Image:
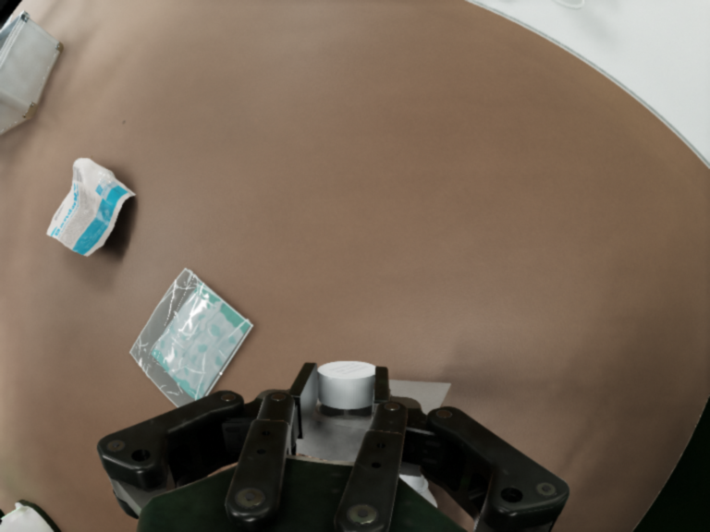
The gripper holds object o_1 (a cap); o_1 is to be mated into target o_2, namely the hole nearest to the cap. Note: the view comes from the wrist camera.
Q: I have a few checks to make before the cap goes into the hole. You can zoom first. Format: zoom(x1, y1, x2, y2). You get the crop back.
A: zoom(290, 330, 410, 450)
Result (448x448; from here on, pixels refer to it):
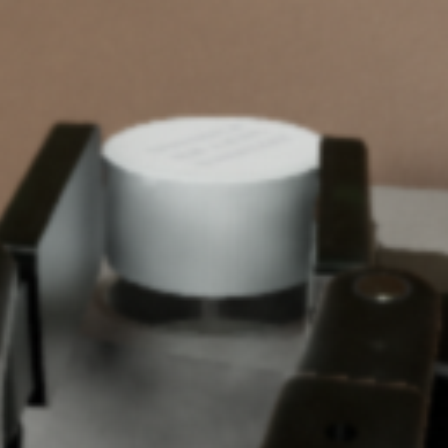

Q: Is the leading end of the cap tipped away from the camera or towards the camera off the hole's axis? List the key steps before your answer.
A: Leading end at (217, 254)
10 mm back along its center line: (218, 184)
If it were straight, that would be at (217, 183)
The difference has a component of 1.2 px towards the camera
At about 1.84 px/mm, that's 1.2 / 1.84 = 0.7 mm
Its back end leans asin(0.7 / 10) = 4° that way, so its leading end points away from the camera
=> Away

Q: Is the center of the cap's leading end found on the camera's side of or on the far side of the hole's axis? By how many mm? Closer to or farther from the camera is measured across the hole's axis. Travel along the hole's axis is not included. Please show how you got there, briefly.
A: Leading end at (217, 254), hole at (214, 294)
Gap along the axis ≈ 8.9 mm
Pushed straight in, it lands at (218, 315)
Its miss has a component of 20.2 px towards the camera
Scale that way ≈ 2.39 px/mm
Offset = 20.2 / 2.39 = 8.5 mm
=> Camera's side, 8.5 mm
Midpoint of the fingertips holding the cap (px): (220, 199)
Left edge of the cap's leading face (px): (106, 252)
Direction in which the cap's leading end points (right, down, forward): [0.00, 1.00, -0.03]
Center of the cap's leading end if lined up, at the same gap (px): (214, 236)
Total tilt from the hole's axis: 4°
